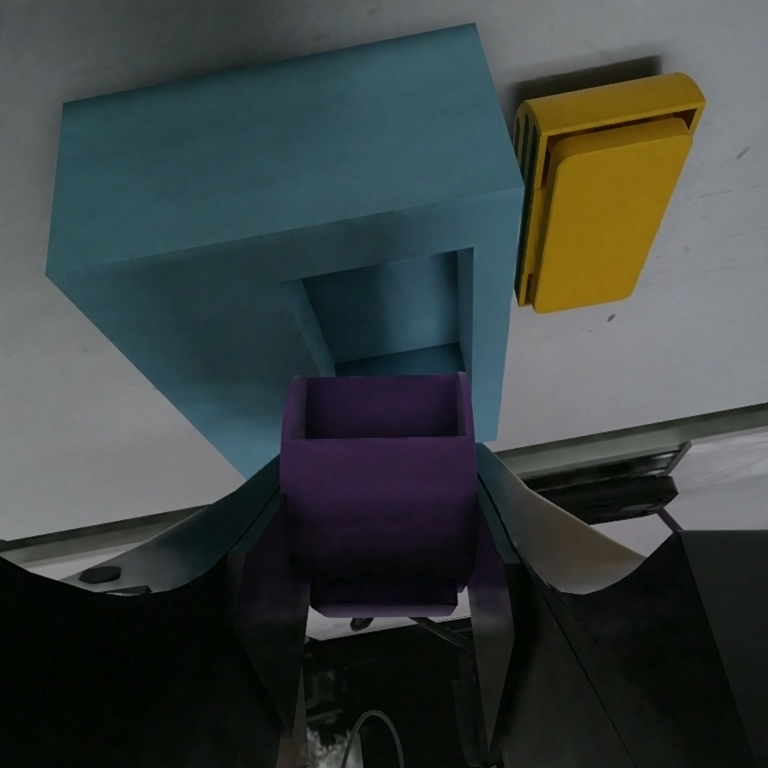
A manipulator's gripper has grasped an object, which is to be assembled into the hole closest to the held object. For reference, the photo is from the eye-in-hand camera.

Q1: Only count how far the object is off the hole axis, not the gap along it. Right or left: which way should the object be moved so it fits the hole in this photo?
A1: right
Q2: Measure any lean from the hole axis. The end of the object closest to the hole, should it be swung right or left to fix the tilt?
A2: It should be swung left.
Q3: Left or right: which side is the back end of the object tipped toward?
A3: Left
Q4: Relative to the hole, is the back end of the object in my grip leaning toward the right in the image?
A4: No
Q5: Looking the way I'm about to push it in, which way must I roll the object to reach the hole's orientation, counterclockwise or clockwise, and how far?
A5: Counterclockwise, 4°.
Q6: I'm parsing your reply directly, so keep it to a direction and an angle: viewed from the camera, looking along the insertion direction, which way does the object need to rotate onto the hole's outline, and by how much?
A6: counterclockwise 4°
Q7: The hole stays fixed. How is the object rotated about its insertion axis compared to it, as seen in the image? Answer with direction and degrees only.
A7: clockwise 4 degrees
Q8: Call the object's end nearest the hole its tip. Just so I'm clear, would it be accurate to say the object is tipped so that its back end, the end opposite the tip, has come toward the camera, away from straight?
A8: No
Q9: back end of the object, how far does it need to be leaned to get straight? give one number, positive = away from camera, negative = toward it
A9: -3°
